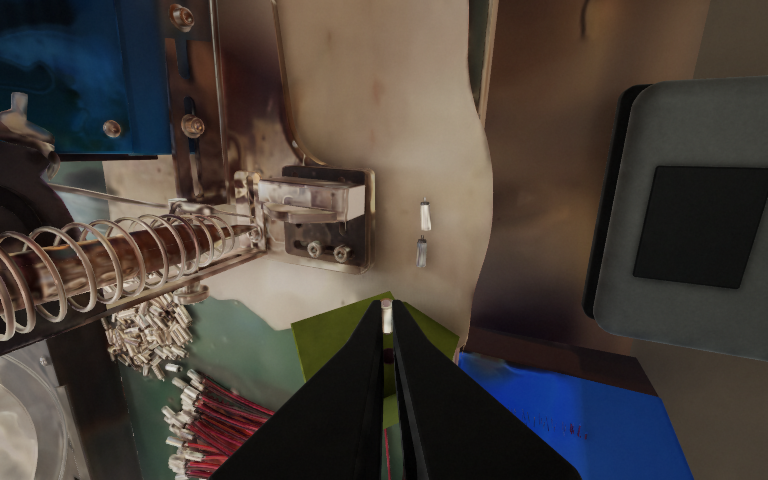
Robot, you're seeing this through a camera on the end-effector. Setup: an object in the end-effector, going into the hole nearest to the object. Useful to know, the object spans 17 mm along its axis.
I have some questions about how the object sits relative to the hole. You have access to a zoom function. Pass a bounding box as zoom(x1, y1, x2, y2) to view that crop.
zoom(340, 280, 450, 390)
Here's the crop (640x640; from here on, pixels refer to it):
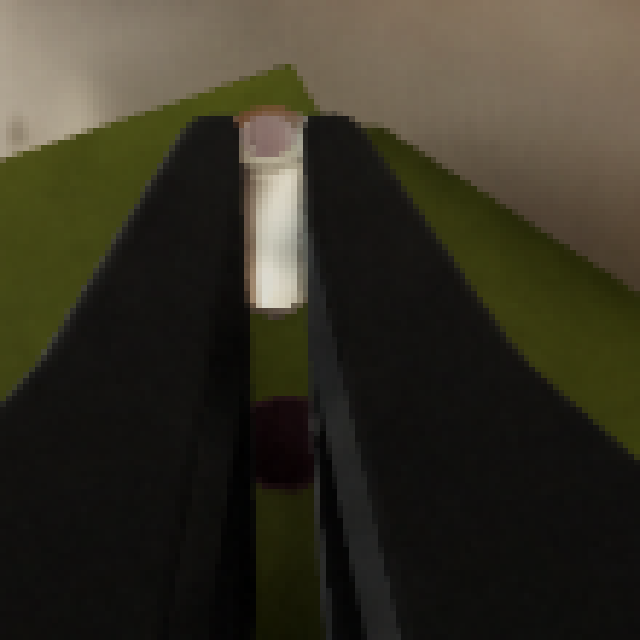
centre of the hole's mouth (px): [285, 442]
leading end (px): [275, 313]
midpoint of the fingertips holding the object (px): [274, 196]
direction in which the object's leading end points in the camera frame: [0.04, 0.78, 0.63]
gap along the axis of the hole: 11 mm
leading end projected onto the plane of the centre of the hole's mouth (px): [280, 417]
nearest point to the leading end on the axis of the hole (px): [281, 338]
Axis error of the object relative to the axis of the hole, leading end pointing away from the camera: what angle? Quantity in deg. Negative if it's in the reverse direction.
+2
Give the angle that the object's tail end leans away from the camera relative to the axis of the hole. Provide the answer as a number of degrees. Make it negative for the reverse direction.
-2
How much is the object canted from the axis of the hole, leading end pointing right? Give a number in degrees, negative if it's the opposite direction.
0
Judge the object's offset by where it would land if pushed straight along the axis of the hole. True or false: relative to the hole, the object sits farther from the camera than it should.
True
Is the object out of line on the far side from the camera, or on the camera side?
On the far side from the camera, 2 mm.
